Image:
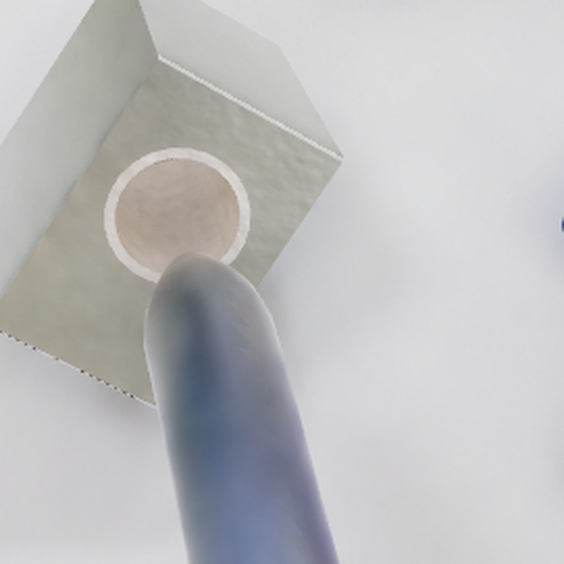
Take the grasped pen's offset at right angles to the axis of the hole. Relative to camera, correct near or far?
Far
